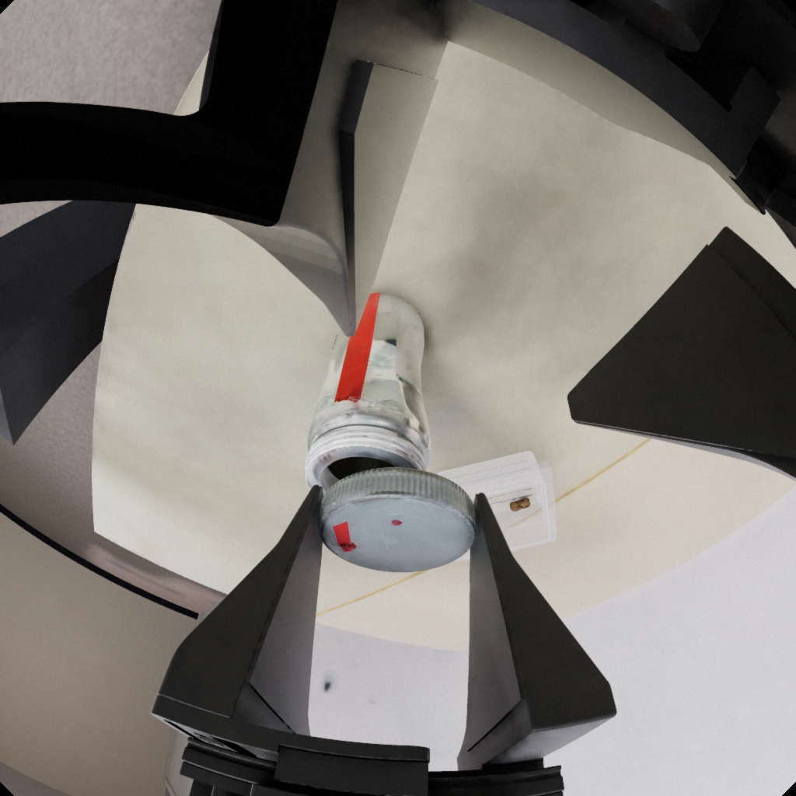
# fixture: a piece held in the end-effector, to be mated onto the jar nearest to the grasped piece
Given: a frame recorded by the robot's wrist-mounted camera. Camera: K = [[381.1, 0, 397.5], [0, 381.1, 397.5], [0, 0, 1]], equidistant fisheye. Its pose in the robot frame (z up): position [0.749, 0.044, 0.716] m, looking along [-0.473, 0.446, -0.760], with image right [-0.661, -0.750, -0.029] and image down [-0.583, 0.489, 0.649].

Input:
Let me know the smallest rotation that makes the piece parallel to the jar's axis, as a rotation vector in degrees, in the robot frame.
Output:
[-1, -1, 0]
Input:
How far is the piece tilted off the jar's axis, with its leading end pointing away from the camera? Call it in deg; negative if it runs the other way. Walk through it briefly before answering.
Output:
Leading end at (397, 515)
10 mm back along its center line: (396, 540)
If it were straight, that would be at (396, 540)
The difference has a component of 0.3 px towards the camera
At about 1.42 px/mm, that's 0.3 / 1.42 = 0.2 mm
Its back end leans asin(0.2 / 10) = 1° that way, so its leading end points away from the camera
So: 1
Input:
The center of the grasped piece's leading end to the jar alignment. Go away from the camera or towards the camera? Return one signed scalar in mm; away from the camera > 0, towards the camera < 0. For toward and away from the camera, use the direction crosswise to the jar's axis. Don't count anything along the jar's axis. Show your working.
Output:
Leading end at (397, 515), jar at (364, 485)
Gap along the axis ≈ 14.2 mm
Pushed straight on, it lands at (398, 482)
Its miss has a component of 5.4 px towards the camera
Scale that way ≈ 1.6 px/mm
Offset = 5.4 / 1.6 = 3.4 mm
So: 3.4
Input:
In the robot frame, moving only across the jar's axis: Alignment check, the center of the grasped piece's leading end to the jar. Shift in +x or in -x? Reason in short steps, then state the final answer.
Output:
Move right ≈ -12.7 mm, along [-0.72, -0.70, 0.00]
Move away from the camera ≈ 3.4 mm, along [-0.70, 0.72, 0.00]
x: -12.7 × -0.72 + 3.4 × -0.7 = 6.8 mm
So: +x
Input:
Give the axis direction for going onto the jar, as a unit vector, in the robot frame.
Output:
[0.00, 0.00, -1.00]
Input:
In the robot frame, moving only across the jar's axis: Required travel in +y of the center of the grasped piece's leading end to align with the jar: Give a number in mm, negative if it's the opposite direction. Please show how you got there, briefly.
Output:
Move right ≈ -12.7 mm, along [-0.72, -0.70, 0.00]
Move away from the camera ≈ 3.4 mm, along [-0.70, 0.72, 0.00]
y: -12.7 × -0.7 + 3.4 × 0.72 = 11.3 mm
So: 11.3
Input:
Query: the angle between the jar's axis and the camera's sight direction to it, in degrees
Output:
54 deg
